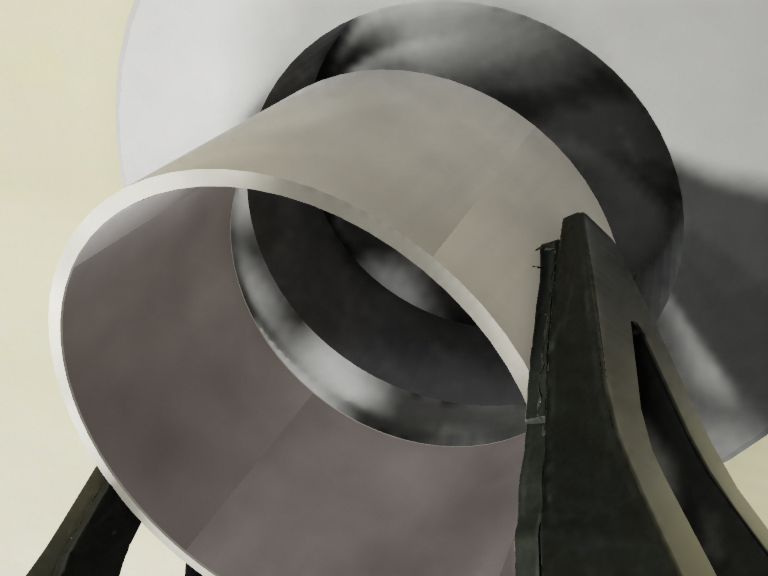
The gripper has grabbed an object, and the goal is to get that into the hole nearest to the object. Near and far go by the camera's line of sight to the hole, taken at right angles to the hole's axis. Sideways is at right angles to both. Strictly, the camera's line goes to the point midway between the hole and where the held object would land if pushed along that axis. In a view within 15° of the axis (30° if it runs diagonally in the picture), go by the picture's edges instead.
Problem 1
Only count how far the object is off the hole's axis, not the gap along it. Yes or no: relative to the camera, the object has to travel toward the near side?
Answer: Yes

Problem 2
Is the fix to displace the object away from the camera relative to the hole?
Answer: No

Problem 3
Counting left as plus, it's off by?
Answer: 2.0 mm

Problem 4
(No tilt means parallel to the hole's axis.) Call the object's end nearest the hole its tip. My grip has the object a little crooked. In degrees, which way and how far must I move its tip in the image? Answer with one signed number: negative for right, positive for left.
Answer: 5°
